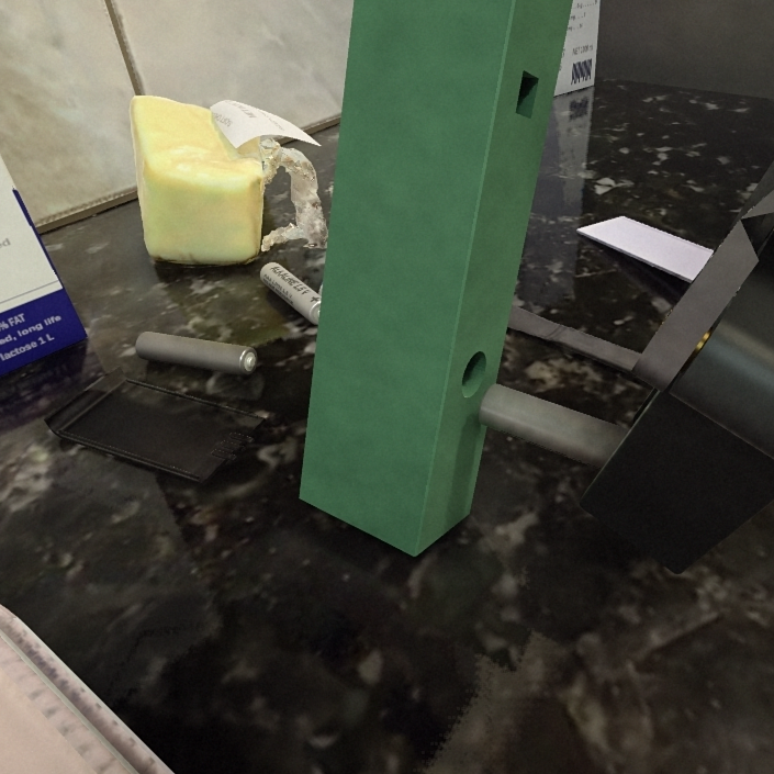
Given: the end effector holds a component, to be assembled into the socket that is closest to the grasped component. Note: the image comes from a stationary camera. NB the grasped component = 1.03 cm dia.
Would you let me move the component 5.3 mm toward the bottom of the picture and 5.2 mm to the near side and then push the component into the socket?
No. That move goes the wrong way. Move the component 5.3 mm toward the top of the picture and 5.2 mm to the near side. Then slide it straight in.
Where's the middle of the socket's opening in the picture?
[474, 374]
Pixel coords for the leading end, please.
[486, 403]
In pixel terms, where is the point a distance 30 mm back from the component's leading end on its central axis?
[607, 446]
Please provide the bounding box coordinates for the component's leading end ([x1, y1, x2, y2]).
[475, 382, 497, 423]
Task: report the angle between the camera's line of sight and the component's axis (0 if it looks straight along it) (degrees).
67.8°
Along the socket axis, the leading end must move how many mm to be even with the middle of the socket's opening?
3.2 mm
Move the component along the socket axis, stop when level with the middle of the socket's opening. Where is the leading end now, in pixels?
[475, 398]
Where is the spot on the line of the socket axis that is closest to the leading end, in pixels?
[486, 378]
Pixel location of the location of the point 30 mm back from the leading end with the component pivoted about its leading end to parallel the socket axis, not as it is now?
[607, 446]
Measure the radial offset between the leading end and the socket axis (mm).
7.5 mm
